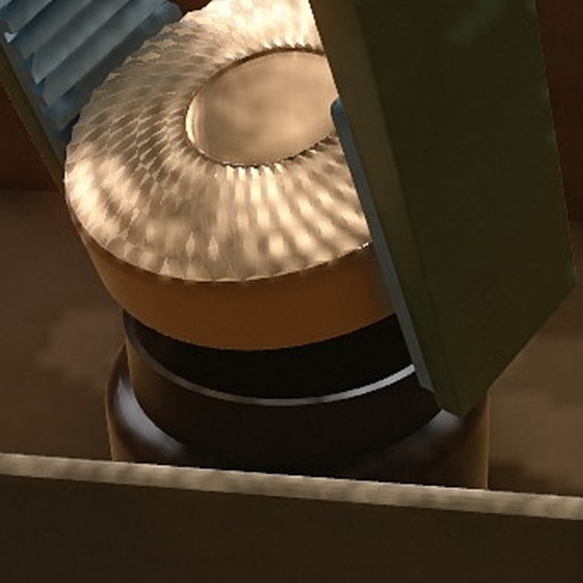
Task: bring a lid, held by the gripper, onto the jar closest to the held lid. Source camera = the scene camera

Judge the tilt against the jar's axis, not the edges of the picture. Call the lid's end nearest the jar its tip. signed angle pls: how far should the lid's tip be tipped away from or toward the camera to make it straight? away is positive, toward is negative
-12°

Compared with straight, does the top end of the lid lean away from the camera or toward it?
toward

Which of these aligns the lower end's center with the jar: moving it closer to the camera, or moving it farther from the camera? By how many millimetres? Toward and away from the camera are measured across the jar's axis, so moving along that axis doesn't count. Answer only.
7.1 mm farther

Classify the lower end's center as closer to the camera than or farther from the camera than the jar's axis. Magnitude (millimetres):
7.1 mm closer

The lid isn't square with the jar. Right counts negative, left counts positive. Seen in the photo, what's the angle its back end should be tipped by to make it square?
-12°

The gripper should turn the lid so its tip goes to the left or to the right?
So the tip goes to the left.
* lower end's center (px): (298, 186)
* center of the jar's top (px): (292, 301)
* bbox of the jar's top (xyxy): [122, 211, 463, 405]
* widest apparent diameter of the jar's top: 341 px
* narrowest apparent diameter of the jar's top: 192 px
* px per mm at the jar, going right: 7.3
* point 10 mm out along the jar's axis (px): (288, 239)

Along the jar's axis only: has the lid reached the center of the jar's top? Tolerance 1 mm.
no
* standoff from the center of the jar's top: 22.4 mm
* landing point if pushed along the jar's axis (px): (305, 330)
